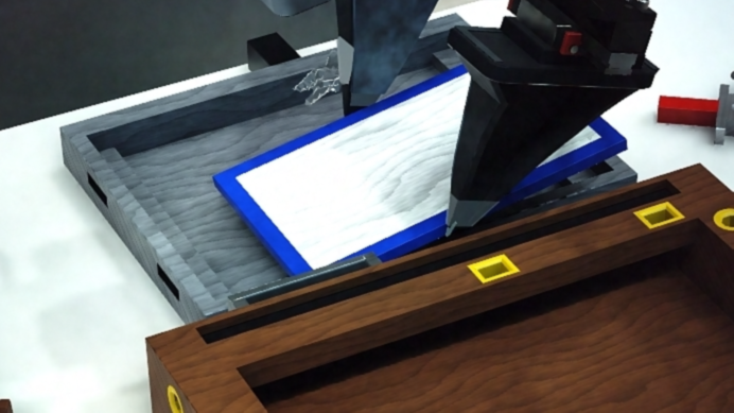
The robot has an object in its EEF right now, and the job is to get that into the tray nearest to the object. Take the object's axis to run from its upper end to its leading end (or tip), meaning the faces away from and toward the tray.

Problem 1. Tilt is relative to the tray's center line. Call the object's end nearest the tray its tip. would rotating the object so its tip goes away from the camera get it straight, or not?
no
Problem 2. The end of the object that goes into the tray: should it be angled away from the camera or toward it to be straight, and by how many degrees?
Toward the camera, 4°
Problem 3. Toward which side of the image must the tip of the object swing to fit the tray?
Left
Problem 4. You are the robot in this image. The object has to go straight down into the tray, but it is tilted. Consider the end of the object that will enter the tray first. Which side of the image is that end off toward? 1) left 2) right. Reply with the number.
2
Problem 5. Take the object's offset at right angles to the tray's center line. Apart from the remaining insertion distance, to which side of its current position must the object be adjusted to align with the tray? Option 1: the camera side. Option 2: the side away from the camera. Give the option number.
2
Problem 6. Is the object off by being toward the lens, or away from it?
Toward the lens, 26.0 mm.
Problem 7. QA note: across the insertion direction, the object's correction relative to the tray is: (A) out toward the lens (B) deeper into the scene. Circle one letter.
B
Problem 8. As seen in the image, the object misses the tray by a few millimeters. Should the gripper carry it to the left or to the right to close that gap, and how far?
To the left, 24.4 mm
